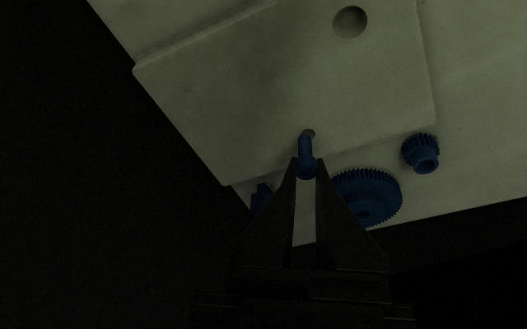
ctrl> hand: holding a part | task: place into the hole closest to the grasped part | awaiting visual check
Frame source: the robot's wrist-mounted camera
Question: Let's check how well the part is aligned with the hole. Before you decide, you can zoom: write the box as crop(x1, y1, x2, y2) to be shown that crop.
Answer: crop(260, 110, 360, 210)
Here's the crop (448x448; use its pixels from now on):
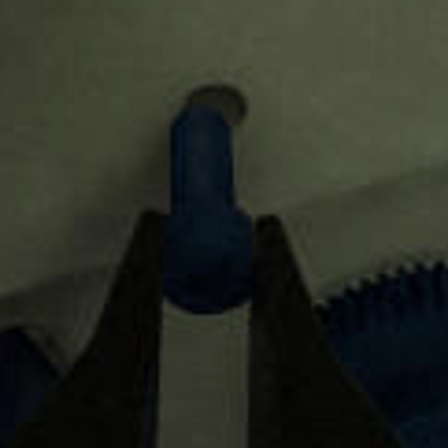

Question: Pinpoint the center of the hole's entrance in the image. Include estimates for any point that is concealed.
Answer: (214, 110)

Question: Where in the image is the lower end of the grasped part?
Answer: (200, 130)

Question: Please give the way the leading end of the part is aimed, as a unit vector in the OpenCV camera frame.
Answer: [0.05, -0.71, 0.71]

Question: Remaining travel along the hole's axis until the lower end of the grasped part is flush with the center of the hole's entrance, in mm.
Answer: 10.1 mm

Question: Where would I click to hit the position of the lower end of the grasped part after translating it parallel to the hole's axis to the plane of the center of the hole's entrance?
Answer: (197, 82)

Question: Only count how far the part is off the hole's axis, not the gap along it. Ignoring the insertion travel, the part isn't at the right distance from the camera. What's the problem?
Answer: It's too close to the camera.

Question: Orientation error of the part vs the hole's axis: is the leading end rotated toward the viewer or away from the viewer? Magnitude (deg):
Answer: toward, 1°
